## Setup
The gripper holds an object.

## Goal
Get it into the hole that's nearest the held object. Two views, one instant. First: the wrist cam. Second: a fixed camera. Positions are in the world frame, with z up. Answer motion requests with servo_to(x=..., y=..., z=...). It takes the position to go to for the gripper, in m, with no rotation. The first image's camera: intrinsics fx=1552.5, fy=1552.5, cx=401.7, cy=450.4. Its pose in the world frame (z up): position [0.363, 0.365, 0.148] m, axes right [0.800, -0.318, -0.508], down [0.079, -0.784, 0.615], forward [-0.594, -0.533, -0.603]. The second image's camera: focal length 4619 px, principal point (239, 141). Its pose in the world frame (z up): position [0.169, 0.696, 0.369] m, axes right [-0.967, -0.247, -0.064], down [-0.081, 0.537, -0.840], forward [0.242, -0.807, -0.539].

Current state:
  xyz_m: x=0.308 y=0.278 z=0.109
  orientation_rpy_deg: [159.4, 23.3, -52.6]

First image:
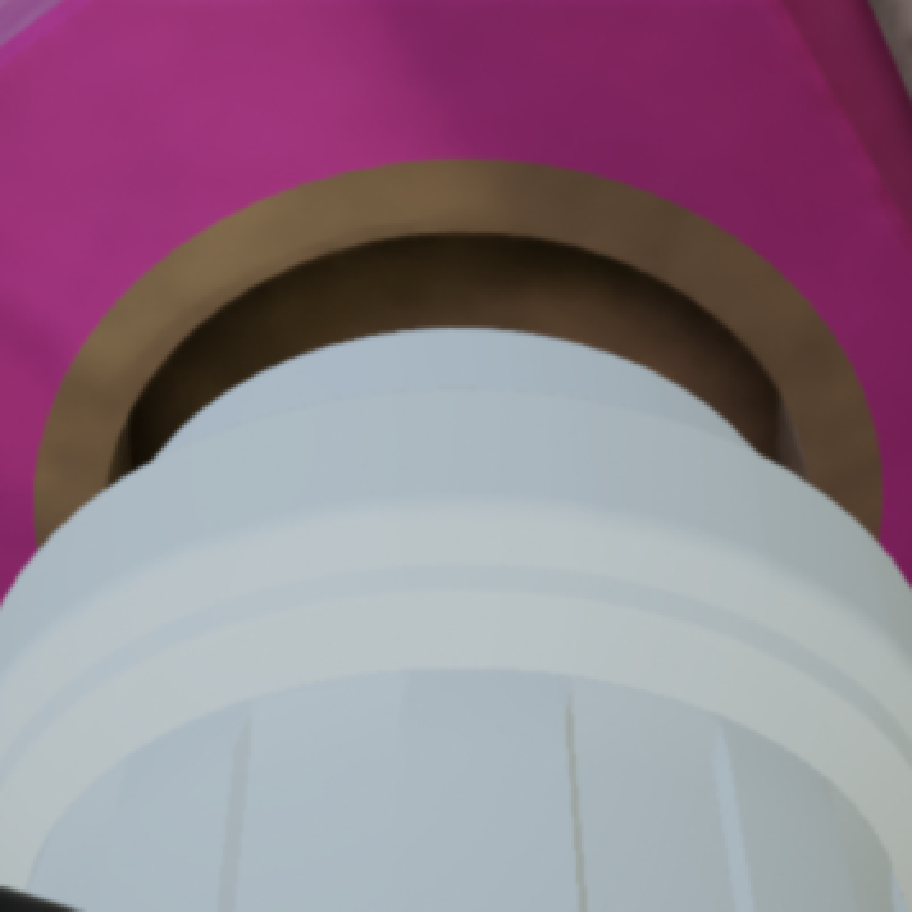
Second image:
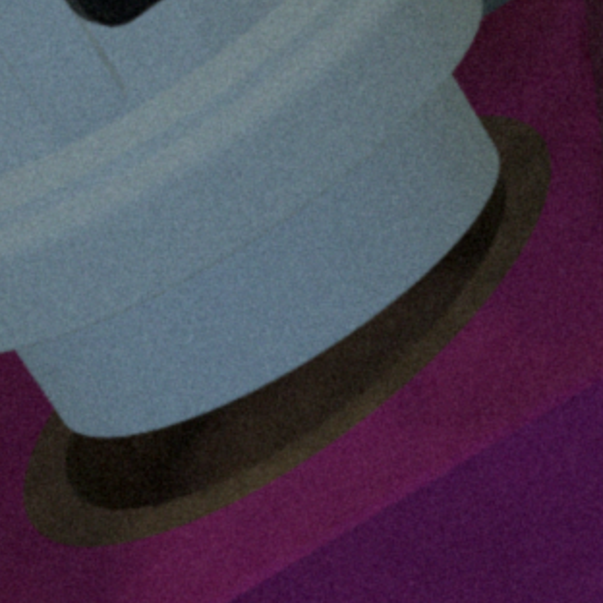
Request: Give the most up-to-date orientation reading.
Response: [159.4, 23.3, -52.6]

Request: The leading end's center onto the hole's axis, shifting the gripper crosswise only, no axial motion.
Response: servo_to(x=0.309, y=0.281, z=0.108)
